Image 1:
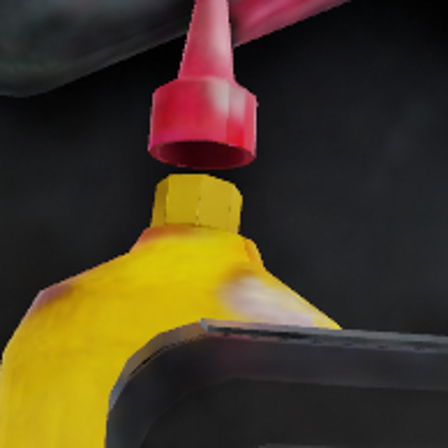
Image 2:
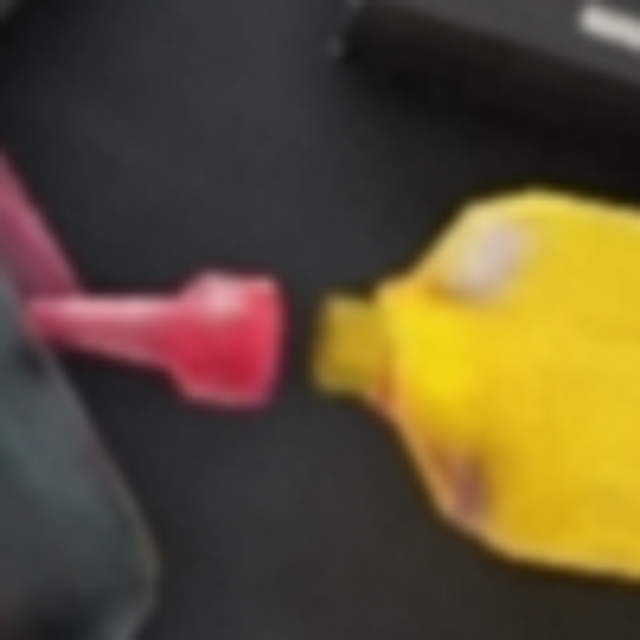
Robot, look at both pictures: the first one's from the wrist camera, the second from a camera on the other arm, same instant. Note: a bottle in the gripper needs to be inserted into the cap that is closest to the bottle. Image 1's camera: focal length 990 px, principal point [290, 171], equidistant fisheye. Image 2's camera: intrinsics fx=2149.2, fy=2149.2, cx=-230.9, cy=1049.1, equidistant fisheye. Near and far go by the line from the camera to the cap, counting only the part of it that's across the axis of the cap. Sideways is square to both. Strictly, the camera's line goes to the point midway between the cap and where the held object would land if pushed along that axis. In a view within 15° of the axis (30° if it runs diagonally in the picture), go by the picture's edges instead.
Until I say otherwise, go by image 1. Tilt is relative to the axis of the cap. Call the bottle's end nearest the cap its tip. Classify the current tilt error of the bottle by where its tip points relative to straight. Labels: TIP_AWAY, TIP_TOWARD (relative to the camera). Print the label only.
TIP_AWAY

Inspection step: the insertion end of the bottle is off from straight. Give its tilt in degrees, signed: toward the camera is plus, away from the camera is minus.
-7°

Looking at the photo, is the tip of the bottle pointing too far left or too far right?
It's pointing too far right.

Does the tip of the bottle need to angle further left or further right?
Further left

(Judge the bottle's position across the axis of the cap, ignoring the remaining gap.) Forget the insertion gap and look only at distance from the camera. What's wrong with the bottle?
Too close to the camera.

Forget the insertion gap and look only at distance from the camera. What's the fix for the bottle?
Move it away from the camera.
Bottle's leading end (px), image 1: [199, 190]
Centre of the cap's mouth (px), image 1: [201, 153]
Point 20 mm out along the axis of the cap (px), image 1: [193, 259]
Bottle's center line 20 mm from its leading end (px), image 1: [186, 298]
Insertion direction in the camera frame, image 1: [0.05, -0.96, 0.28]
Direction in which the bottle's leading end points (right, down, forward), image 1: [0.08, -0.91, 0.40]
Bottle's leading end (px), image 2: [322, 341]
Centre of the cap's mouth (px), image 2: [262, 344]
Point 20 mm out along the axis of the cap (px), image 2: [378, 363]
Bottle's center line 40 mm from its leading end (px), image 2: [561, 383]
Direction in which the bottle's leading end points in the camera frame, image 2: [-0.99, -0.13, 0.07]
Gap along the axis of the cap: 8.5 mm
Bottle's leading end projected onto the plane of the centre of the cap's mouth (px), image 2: [271, 333]
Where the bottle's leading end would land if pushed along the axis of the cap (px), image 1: [203, 144]

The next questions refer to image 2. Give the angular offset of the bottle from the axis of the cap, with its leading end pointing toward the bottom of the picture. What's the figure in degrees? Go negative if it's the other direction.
0

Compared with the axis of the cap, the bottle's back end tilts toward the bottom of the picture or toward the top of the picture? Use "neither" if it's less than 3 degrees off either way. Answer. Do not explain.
neither

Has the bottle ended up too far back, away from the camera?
No

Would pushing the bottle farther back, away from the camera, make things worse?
No
